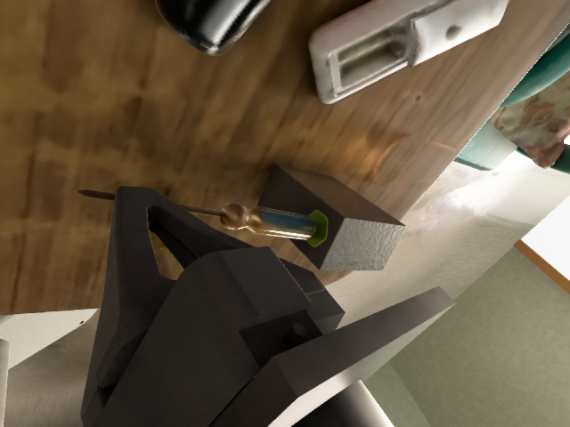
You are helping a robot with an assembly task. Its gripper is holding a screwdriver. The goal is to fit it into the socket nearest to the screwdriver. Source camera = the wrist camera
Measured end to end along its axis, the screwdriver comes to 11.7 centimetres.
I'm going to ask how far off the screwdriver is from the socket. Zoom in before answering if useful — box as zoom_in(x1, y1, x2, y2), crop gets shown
zoom_in(220, 170, 330, 280)
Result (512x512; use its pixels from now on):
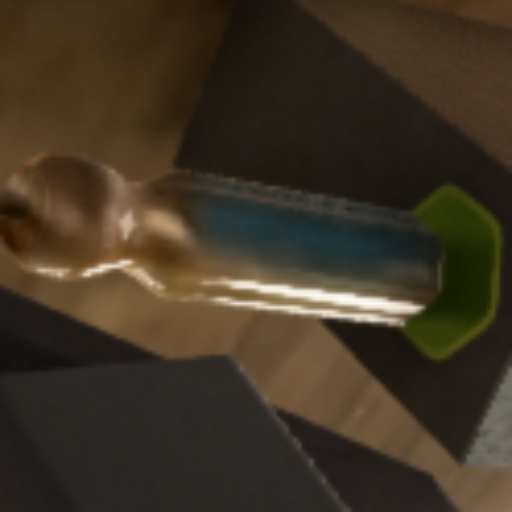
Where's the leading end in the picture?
[420, 271]
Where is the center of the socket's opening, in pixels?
[442, 272]
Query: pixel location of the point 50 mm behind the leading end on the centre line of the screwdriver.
[72, 217]
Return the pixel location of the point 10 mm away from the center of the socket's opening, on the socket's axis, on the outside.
[381, 265]
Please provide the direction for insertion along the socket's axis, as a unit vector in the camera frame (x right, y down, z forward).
[0.78, 0.10, 0.62]
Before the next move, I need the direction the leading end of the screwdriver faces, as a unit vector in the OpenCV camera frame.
[0.75, 0.14, 0.64]
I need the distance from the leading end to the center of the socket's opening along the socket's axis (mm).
2 mm
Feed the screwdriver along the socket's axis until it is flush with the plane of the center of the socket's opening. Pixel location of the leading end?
[433, 272]
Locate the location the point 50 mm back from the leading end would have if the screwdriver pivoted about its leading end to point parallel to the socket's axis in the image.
[61, 234]
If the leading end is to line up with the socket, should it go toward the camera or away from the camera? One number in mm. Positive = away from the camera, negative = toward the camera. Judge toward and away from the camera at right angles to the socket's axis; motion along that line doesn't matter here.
-2
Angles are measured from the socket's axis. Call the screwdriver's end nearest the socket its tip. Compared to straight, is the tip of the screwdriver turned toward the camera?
No
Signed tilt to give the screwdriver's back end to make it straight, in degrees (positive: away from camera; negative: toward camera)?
+2°
